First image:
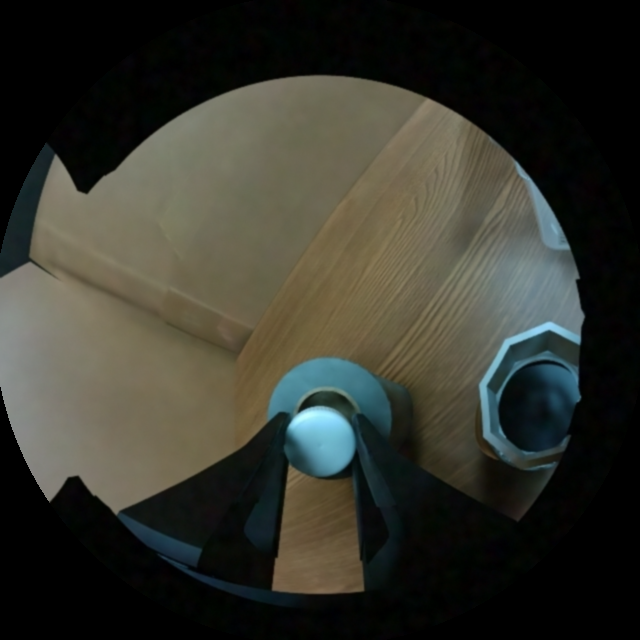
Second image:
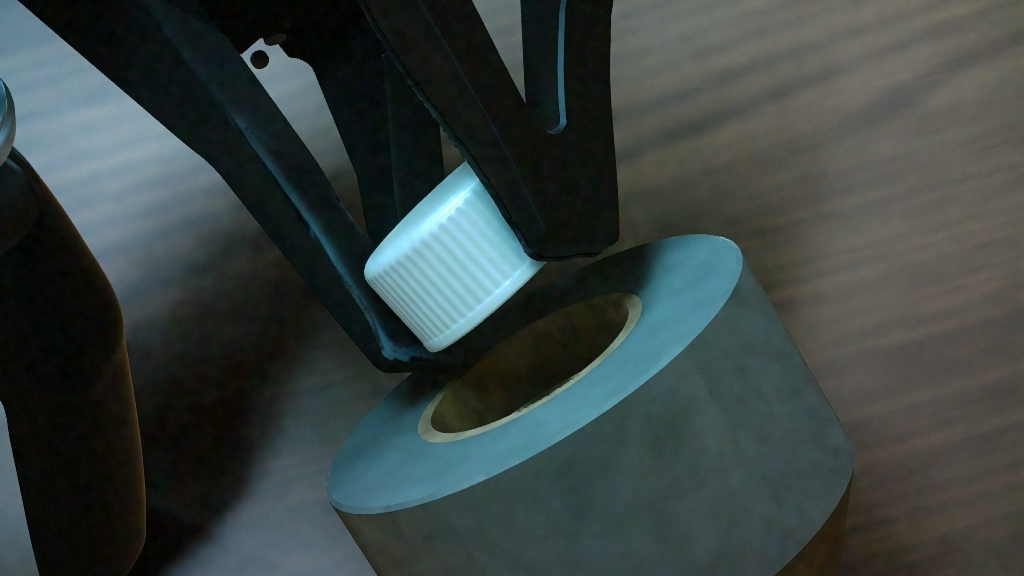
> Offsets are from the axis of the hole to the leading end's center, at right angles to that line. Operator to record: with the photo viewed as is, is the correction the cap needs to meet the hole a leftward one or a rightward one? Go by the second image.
Leftward
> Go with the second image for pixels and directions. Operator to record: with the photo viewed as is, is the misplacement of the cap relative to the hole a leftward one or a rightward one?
Rightward
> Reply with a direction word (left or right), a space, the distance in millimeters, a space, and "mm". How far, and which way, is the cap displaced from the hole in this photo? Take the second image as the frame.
right 4.2 mm
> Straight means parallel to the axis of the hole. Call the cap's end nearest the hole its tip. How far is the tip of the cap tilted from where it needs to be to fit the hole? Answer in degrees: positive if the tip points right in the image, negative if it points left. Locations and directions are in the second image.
+12°
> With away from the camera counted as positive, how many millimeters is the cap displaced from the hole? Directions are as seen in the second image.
5.2 mm
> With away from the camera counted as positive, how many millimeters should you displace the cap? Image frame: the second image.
-5.2 mm
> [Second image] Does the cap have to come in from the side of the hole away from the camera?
Yes
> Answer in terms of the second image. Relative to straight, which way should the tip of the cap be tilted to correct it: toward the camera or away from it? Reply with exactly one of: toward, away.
away
